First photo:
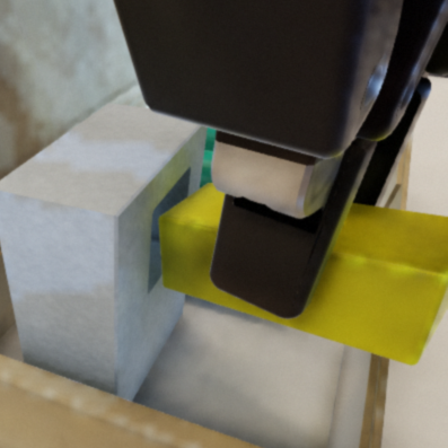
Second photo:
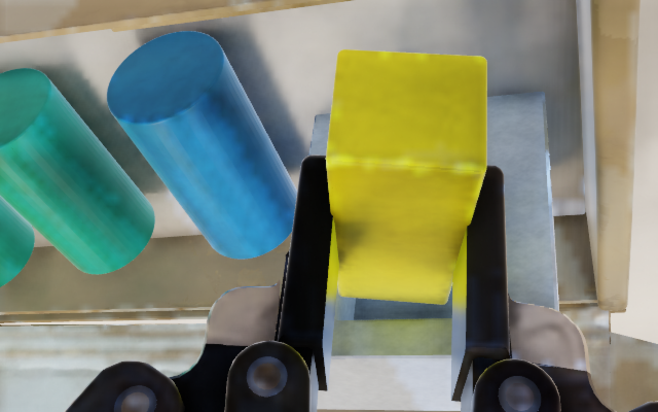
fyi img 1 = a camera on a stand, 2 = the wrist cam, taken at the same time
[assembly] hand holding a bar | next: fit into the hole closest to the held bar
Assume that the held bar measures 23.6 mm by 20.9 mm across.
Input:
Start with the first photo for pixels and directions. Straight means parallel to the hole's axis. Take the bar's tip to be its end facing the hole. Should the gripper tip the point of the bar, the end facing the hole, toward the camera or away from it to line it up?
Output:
Toward the camera
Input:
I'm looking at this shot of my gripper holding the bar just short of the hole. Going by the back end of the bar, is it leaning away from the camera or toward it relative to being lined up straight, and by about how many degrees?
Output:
Toward the camera, 17°
